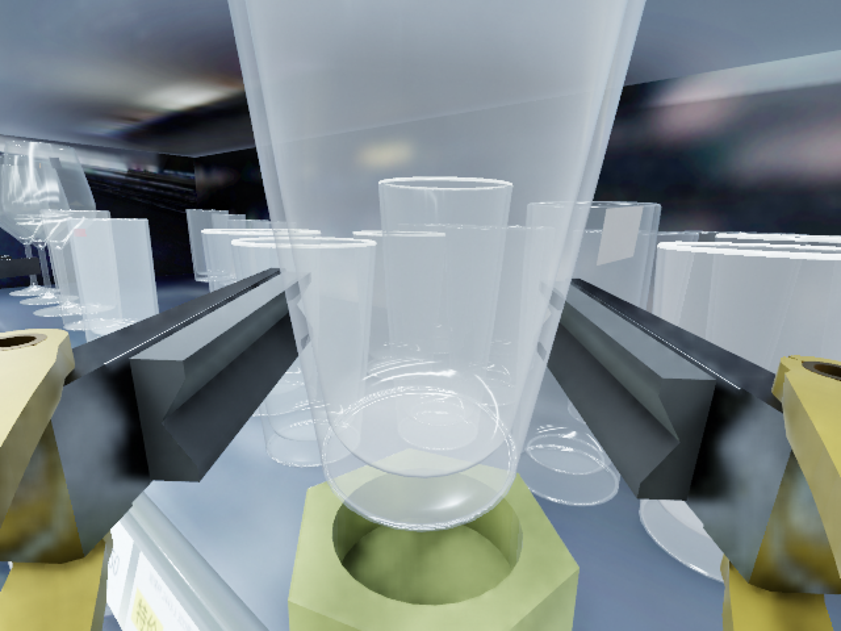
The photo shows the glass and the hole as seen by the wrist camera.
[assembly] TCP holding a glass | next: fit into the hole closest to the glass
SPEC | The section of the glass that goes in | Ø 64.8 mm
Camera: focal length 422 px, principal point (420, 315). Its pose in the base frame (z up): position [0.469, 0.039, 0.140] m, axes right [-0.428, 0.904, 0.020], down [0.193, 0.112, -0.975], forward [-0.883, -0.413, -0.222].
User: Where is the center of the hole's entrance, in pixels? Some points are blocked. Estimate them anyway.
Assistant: (427, 522)

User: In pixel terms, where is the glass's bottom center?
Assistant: (419, 448)

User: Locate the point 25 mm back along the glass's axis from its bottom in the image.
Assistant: (421, 384)

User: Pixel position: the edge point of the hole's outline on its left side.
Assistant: (334, 519)

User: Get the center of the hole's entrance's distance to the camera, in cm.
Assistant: 16.7 cm

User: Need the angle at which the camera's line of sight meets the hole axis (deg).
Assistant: 51

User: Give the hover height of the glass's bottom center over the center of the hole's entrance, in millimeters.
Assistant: 32

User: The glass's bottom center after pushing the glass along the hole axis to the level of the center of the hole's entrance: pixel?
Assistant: (417, 534)

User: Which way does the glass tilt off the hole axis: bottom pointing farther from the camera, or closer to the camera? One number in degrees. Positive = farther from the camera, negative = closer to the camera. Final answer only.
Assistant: 14

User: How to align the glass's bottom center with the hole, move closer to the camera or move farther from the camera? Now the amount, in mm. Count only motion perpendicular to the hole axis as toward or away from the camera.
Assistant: 6 mm farther

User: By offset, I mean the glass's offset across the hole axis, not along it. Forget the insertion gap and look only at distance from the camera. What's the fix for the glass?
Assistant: Move it away from the camera.

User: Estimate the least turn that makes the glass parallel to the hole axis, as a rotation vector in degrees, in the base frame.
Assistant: [6, -12, 0]

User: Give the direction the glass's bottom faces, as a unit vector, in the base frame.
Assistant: [-0.21, -0.11, -0.97]

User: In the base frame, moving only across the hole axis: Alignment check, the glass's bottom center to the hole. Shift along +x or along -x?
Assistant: -x

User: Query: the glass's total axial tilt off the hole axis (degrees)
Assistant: 14
